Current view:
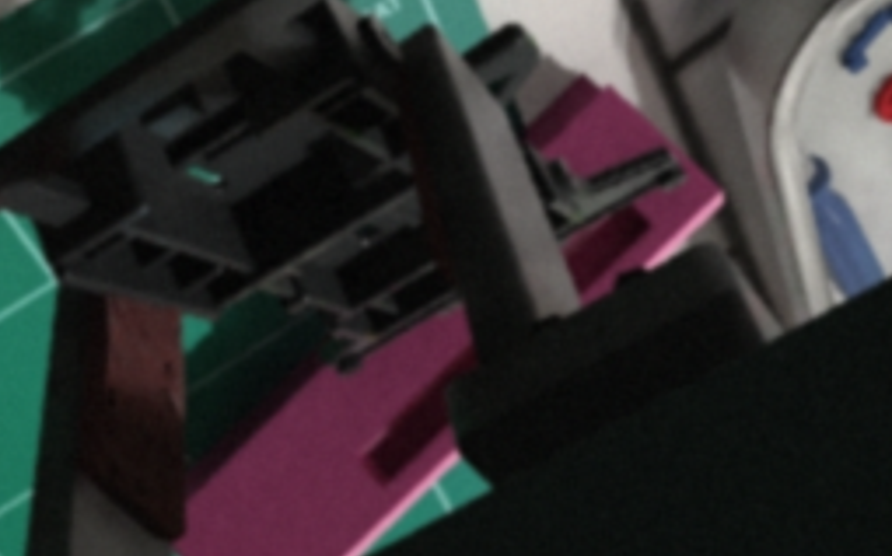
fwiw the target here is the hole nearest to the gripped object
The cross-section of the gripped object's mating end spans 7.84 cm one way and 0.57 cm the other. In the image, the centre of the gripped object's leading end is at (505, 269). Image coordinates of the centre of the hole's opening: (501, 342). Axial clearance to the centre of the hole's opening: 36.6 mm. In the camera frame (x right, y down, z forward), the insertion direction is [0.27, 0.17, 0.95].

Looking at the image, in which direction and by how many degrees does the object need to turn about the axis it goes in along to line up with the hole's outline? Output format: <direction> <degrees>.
counterclockwise 15
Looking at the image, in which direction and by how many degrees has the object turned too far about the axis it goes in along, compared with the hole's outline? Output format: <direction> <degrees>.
clockwise 15
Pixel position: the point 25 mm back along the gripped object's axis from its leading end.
(461, 248)
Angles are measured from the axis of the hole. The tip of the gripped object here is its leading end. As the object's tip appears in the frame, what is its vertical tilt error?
Tip tilted down
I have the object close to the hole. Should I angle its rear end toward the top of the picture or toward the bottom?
Bottom
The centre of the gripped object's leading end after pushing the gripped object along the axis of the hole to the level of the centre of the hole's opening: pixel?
(530, 280)
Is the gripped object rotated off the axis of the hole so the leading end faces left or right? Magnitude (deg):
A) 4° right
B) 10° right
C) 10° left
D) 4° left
B
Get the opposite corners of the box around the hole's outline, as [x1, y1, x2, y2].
[354, 194, 653, 488]
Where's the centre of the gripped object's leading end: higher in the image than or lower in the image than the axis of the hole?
Higher
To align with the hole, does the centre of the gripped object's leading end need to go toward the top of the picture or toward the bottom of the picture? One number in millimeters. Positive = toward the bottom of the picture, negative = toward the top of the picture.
13.1
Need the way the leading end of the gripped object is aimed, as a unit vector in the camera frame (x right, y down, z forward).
[0.43, 0.25, 0.87]
